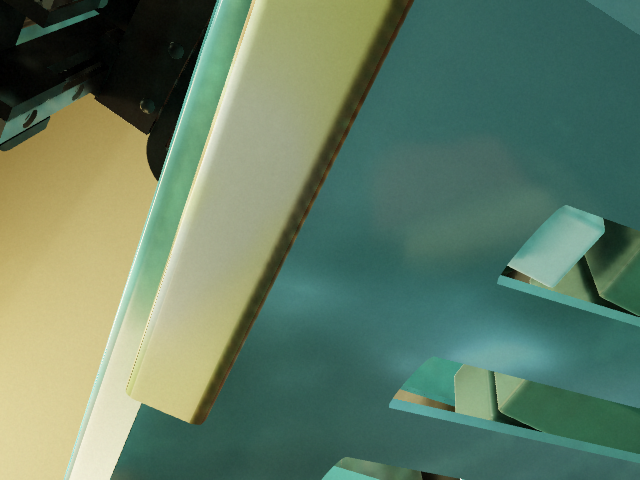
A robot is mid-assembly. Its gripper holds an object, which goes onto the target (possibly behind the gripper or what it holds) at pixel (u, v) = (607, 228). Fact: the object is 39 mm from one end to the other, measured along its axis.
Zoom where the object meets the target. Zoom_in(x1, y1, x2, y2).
zoom_in(380, 80, 640, 340)
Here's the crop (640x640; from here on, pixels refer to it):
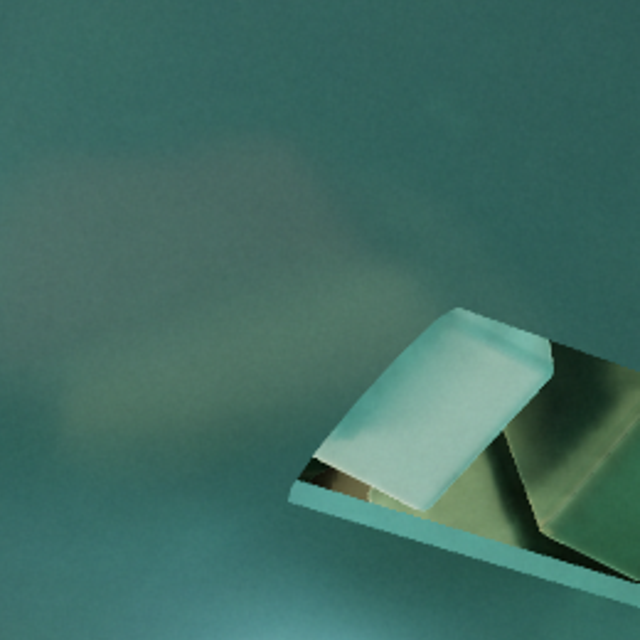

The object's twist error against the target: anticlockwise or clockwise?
The twist error is clockwise.

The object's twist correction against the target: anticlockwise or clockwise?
The twist correction is anticlockwise.

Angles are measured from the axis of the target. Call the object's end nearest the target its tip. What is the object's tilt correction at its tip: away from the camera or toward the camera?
The tip needs 2.9° away from the camera.

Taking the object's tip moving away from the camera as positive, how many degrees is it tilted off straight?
-2.9°

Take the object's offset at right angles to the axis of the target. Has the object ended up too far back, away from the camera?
Yes

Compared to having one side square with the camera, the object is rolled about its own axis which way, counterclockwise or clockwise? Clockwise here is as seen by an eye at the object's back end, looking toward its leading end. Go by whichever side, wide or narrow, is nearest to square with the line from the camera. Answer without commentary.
Clockwise

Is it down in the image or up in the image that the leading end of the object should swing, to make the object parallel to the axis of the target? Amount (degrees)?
1.0° up

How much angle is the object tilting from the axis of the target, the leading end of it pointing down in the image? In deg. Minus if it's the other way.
+1.0
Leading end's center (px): [480, 347]
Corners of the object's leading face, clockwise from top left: [530, 190], [560, 373], [425, 519], [417, 326]
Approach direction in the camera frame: [0.90, 0.43, 0.09]
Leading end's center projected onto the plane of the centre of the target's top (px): [537, 376]
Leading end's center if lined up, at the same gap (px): [501, 335]
